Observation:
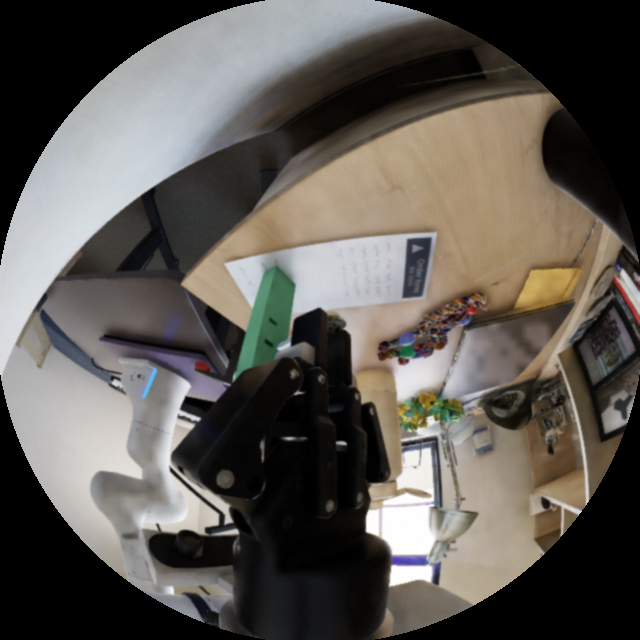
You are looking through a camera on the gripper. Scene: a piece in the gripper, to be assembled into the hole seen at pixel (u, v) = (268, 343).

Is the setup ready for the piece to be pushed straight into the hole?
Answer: Not yet. Tilt the piece's back end 6 deg down in the image, pivoting on its leading end. Twist it 10 deg clockwise, as seen from its back end. Shift the piece 6.8 mm up in the image and 5.1 mm away from the camera. Then push it straight in.
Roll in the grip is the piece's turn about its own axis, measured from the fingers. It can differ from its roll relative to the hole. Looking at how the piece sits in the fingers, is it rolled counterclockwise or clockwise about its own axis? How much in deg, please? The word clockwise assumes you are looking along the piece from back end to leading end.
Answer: Unclear from this view: probably between 8 deg clockwise and 25 deg counterclockwise. I'd look again from closer, or from another side.
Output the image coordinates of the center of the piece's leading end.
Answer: (280, 348)
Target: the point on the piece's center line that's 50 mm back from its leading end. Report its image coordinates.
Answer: (337, 319)
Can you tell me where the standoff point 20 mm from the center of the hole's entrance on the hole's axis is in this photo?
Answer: (288, 336)
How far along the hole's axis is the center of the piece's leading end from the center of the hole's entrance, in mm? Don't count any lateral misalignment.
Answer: 13.3 mm
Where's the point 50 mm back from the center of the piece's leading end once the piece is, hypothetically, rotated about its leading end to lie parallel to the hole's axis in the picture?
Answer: (340, 328)
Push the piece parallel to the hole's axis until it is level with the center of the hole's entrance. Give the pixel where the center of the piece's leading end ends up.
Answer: (267, 352)
